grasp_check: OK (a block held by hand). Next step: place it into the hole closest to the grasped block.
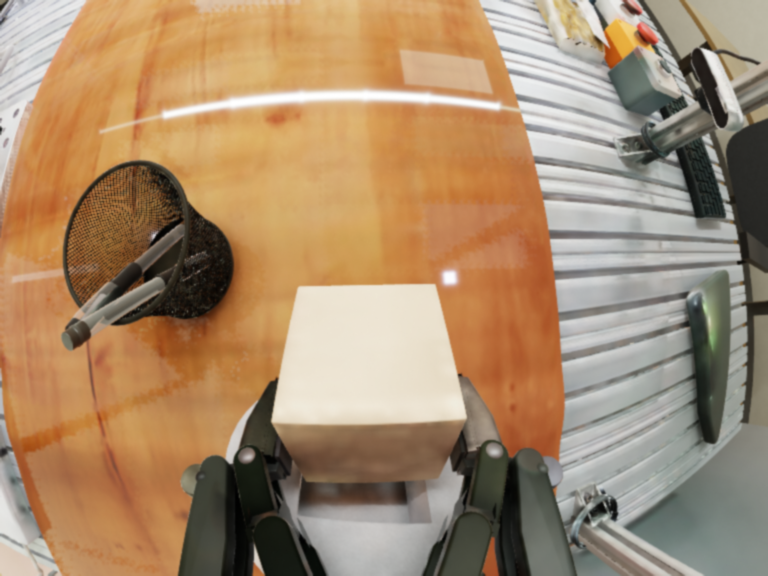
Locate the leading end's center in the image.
(370, 421)
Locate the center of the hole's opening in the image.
(364, 463)
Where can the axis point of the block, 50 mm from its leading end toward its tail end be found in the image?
(368, 357)
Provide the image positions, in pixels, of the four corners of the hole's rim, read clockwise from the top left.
(310, 407), (415, 420), (432, 523), (296, 515)
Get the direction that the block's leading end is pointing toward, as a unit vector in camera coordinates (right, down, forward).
[-0.01, 0.77, 0.64]
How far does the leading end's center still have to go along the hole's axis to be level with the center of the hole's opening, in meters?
0.0185 m
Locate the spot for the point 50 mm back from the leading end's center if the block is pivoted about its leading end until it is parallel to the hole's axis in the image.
(395, 339)
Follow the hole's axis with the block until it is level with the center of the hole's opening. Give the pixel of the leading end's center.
(363, 442)
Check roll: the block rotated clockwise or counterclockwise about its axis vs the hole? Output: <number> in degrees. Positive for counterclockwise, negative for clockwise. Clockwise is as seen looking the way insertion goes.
1.0
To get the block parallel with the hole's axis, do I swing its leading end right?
No
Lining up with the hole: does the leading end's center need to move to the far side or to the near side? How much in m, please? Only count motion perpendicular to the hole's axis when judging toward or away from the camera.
Near side, 0.0123 m
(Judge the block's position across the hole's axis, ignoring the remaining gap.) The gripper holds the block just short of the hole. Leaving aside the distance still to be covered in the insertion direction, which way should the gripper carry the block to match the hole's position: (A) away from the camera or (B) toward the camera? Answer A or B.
B
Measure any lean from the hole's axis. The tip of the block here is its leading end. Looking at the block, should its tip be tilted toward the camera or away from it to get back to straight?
toward
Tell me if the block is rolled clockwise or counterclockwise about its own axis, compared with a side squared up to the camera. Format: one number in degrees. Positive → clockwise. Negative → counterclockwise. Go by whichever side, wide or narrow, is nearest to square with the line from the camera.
0.6
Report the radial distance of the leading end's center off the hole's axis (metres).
0.0129 m
